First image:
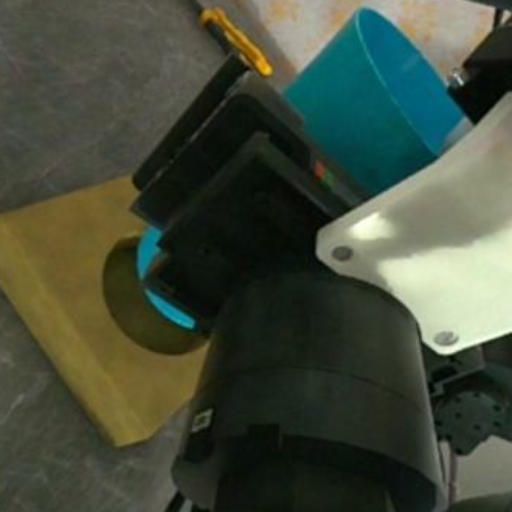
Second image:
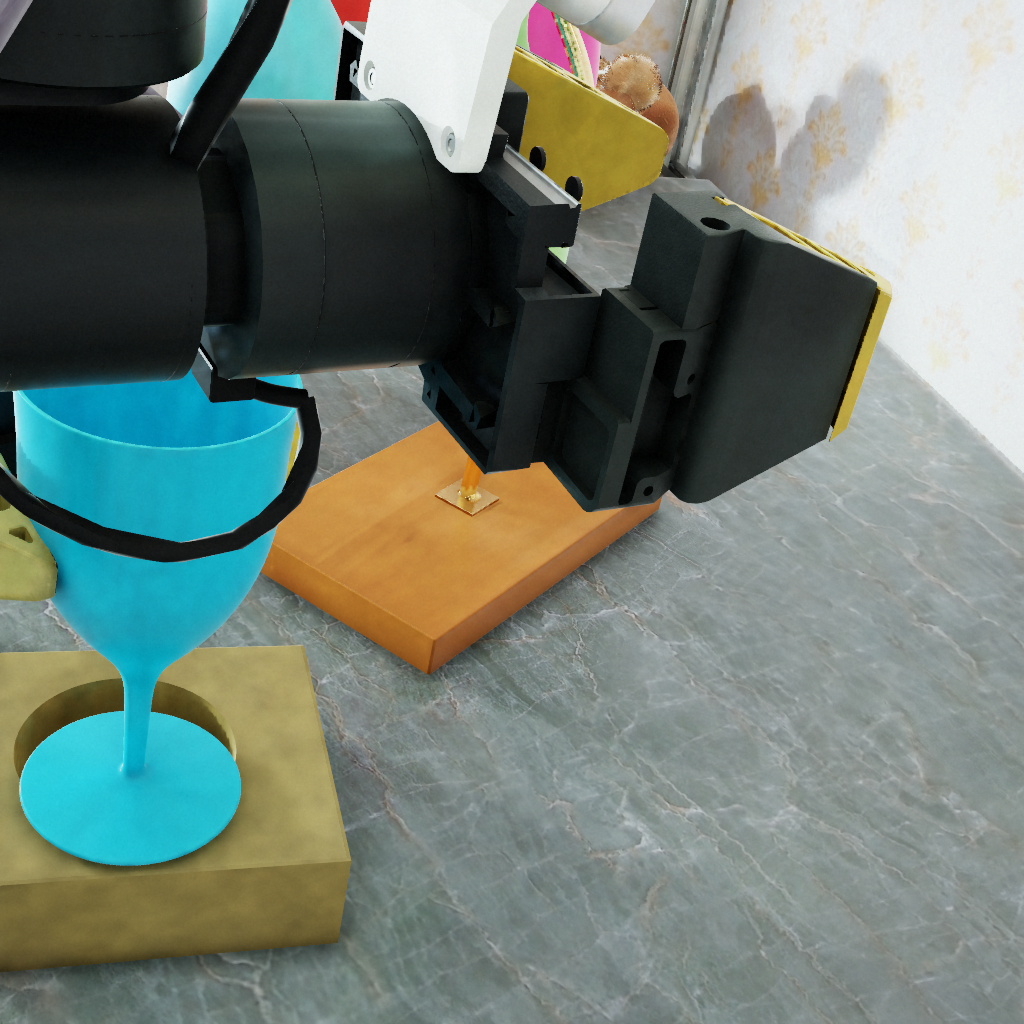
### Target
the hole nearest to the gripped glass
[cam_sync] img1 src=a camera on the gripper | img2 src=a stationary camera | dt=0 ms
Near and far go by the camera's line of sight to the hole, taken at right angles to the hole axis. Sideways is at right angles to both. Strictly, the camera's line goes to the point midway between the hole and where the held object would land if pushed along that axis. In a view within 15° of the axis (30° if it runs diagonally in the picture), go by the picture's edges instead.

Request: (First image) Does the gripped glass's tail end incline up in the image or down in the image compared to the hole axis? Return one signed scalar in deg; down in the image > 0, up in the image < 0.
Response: -1

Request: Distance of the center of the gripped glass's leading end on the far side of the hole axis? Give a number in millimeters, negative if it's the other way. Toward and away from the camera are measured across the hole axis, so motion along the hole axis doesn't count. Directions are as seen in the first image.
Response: 21.2

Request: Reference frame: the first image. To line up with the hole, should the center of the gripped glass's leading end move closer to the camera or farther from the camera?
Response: closer
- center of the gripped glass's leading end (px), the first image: (195, 269)
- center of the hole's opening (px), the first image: (170, 287)
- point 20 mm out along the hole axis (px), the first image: (188, 274)
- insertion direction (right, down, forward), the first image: [-0.66, 0.44, 0.61]
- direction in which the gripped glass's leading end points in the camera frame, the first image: [-0.66, 0.45, 0.60]
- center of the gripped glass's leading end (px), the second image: (132, 785)
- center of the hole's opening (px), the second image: (127, 748)
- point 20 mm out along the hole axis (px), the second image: (128, 706)
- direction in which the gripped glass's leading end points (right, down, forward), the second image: [-0.18, 0.82, 0.54]
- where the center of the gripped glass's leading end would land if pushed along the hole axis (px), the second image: (132, 789)
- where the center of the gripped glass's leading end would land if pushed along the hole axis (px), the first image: (193, 270)

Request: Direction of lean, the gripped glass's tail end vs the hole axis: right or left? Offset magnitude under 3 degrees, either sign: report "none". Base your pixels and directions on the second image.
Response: none
